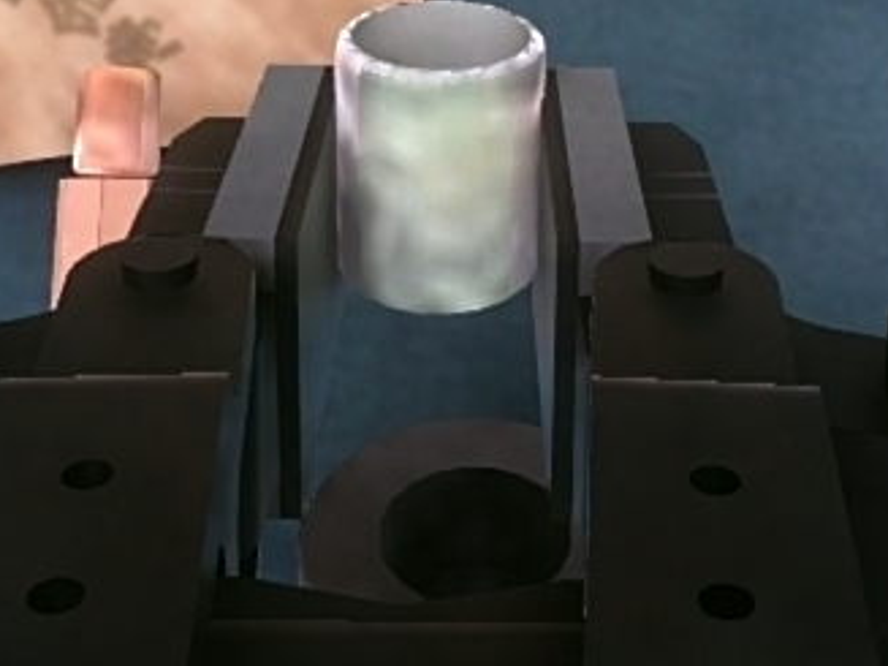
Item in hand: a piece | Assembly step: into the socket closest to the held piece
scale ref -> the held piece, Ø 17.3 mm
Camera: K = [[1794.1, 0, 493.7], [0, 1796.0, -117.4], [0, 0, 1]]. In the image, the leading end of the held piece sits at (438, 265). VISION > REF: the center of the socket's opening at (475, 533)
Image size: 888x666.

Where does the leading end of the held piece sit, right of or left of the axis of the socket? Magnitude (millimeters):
3.5 mm left
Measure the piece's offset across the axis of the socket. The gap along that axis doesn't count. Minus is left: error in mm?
-3.5 mm
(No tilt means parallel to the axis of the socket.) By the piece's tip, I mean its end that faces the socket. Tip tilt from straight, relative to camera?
6° toward the camera.
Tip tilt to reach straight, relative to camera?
6° away from the camera.
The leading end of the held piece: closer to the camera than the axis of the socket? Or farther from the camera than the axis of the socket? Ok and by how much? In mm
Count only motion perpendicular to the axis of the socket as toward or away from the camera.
2.3 mm closer
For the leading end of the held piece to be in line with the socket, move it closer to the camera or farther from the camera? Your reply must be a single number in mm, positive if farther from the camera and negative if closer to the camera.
2.3
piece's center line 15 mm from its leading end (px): (440, 106)
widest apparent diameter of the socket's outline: 193 px
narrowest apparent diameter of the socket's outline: 139 px
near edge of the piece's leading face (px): (436, 319)
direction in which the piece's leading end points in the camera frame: [-0.02, 0.95, 0.30]
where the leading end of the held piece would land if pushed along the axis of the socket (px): (437, 550)
